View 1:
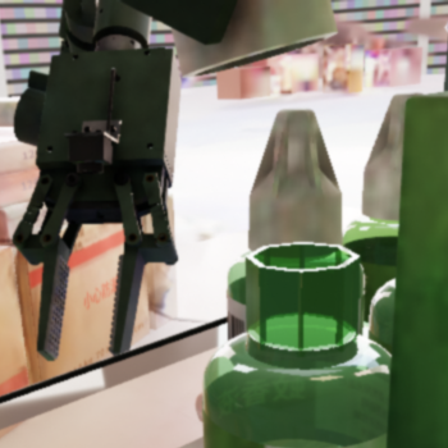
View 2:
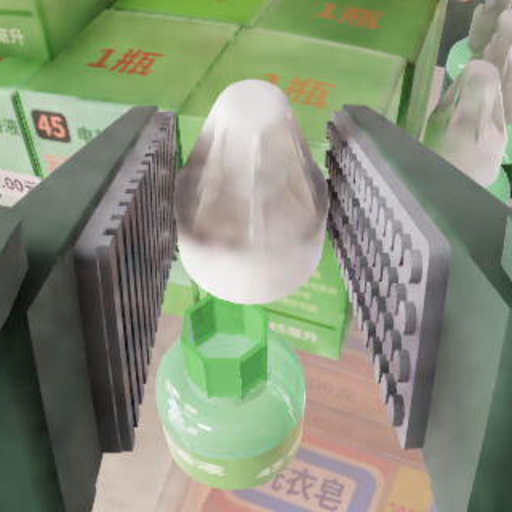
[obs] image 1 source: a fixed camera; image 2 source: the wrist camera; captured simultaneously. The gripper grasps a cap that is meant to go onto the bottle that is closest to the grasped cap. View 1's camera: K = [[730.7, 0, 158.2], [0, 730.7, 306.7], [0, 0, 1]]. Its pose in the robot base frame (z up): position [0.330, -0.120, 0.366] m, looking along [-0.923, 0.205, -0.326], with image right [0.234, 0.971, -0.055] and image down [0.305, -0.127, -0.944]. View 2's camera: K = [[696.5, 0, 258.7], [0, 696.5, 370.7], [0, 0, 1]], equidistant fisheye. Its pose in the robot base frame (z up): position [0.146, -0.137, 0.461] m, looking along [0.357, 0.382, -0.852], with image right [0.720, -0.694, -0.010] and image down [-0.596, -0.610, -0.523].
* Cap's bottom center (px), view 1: [258, 57]
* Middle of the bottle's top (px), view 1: [302, 256]
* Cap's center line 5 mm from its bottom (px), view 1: [251, 27]
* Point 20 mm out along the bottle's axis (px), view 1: [303, 150]
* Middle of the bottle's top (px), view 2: [225, 327]
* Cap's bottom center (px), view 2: [250, 239]
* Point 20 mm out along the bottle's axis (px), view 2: [220, 272]
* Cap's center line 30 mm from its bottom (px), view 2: [252, 141]
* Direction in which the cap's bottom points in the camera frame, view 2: [-0.02, 0.32, 0.95]
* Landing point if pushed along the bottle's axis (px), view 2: [253, 347]
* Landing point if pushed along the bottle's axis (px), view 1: [260, 262]
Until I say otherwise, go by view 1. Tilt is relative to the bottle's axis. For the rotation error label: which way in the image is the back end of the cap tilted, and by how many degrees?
Left, 12°
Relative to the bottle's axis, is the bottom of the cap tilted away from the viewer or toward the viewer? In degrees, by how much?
Toward, 3 degrees
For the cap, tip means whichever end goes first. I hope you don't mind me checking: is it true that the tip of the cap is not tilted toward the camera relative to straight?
No
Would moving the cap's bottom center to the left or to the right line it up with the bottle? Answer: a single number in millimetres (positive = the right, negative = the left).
7.8
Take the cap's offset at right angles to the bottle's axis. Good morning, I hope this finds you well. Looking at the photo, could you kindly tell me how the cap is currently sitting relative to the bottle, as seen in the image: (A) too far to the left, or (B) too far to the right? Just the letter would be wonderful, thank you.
A
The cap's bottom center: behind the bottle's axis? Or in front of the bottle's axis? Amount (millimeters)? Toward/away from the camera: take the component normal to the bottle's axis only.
In front, 4.2 mm
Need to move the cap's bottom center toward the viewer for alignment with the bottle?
No
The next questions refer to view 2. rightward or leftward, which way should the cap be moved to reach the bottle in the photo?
leftward
